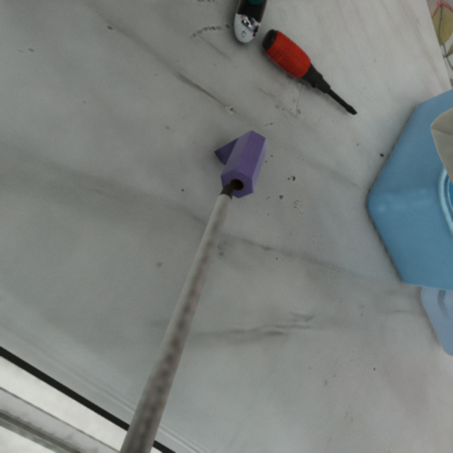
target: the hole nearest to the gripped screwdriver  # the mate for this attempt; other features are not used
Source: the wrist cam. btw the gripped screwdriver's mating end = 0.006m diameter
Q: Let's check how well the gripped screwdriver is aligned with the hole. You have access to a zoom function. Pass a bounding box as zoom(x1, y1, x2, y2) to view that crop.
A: zoom(180, 120, 280, 220)
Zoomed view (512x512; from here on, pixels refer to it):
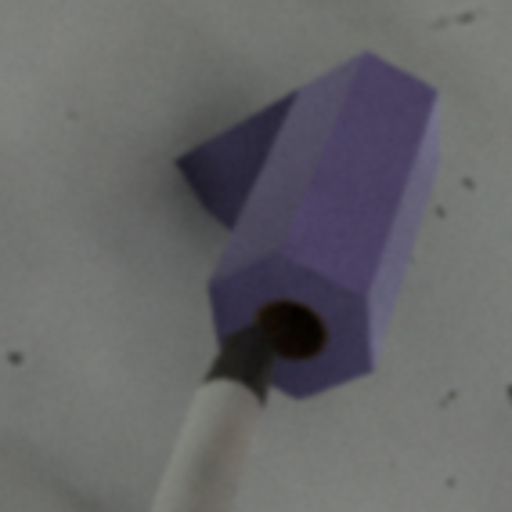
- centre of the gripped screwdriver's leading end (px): (256, 327)
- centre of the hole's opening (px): (290, 330)
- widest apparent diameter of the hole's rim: 69 px
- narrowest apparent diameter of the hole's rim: 52 px
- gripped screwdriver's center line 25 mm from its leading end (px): (192, 509)
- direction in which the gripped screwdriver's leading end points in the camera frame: [0.21, -0.68, 0.70]
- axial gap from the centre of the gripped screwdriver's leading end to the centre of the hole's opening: 5 mm
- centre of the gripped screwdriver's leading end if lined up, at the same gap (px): (278, 361)
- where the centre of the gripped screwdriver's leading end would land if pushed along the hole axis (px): (269, 296)
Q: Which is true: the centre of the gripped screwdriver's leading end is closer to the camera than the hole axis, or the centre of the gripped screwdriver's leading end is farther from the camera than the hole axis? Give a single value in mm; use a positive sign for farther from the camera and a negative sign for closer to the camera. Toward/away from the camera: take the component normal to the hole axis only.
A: -3
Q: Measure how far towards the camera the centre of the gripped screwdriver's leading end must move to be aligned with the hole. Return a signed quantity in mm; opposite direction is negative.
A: -3
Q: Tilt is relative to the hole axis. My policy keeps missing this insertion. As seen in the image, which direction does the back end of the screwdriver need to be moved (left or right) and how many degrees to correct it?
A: Left, 2 degrees
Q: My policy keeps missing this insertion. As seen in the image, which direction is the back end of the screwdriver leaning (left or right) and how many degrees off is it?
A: Right, 2 degrees
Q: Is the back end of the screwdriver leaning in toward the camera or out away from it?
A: toward
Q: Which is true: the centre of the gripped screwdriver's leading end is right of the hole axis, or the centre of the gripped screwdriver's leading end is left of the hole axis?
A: left
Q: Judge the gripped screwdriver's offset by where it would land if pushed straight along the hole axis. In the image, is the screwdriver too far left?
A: Yes
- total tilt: 6°
